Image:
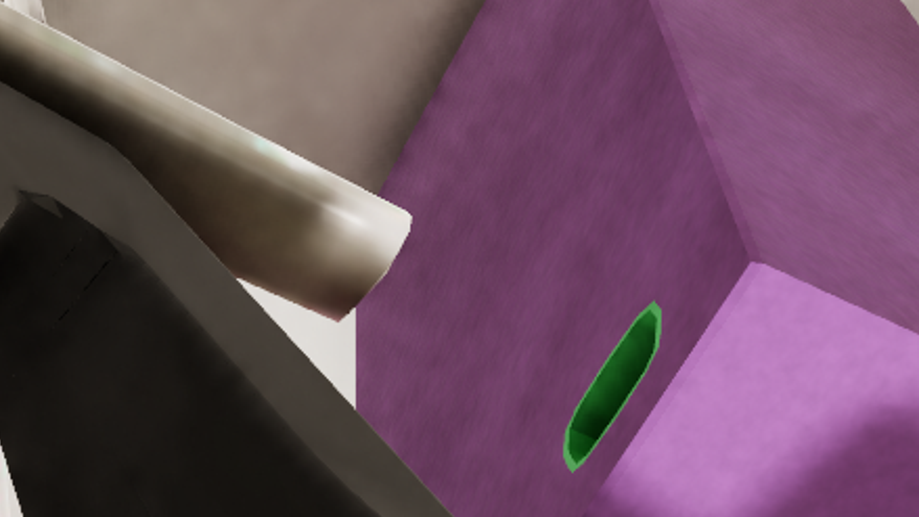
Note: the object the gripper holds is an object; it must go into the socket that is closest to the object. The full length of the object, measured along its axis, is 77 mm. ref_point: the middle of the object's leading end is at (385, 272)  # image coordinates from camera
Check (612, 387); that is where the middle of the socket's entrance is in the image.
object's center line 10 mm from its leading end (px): (229, 203)
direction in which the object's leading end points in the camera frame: [0.82, 0.38, 0.43]
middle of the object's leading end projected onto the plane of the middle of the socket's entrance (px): (621, 374)
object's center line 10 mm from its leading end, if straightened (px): (221, 201)
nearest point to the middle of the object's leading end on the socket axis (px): (376, 286)
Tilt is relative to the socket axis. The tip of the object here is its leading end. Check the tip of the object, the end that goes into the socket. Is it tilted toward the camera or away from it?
Away from it
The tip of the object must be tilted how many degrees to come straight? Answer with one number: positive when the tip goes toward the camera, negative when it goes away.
+11°
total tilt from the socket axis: 11°
